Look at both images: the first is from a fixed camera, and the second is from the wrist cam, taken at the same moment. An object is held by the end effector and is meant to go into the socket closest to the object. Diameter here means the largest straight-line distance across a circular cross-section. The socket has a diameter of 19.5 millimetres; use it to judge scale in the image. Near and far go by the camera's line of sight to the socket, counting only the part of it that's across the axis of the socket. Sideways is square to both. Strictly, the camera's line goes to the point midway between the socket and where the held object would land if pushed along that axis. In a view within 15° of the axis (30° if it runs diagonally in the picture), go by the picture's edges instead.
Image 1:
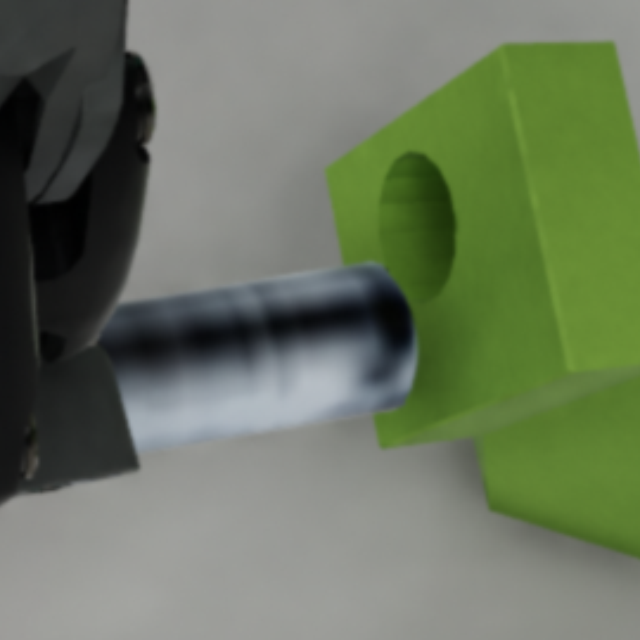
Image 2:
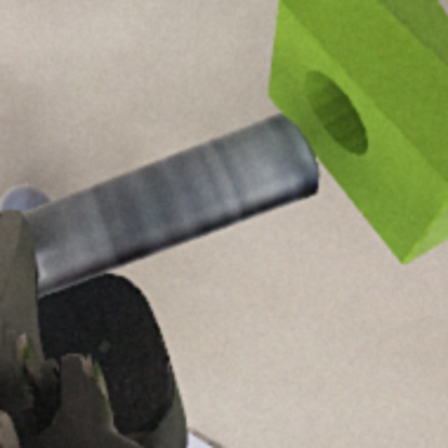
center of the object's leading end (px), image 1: [397, 333]
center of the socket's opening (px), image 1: [416, 227]
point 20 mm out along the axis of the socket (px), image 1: [278, 237]
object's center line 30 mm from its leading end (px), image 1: [171, 371]
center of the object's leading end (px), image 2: [304, 149]
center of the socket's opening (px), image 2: [334, 112]
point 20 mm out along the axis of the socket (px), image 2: [254, 156]
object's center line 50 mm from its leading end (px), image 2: [96, 228]
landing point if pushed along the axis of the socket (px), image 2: [324, 138]
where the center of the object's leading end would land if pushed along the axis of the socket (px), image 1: [434, 329]
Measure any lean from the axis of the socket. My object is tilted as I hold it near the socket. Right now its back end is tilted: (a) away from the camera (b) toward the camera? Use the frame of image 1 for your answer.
a
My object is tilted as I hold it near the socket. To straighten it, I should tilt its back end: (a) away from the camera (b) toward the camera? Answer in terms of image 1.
b
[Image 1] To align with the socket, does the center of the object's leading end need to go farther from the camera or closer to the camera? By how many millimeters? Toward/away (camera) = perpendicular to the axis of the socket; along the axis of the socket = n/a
farther, 2 mm
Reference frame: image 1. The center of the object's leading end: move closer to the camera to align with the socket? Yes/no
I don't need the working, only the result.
no
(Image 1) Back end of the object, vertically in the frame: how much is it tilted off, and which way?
4°, down
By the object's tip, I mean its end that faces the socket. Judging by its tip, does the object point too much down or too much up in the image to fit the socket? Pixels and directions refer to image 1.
up
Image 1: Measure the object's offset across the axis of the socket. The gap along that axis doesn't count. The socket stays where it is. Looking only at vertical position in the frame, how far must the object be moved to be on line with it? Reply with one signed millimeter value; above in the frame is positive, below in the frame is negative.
+13 mm
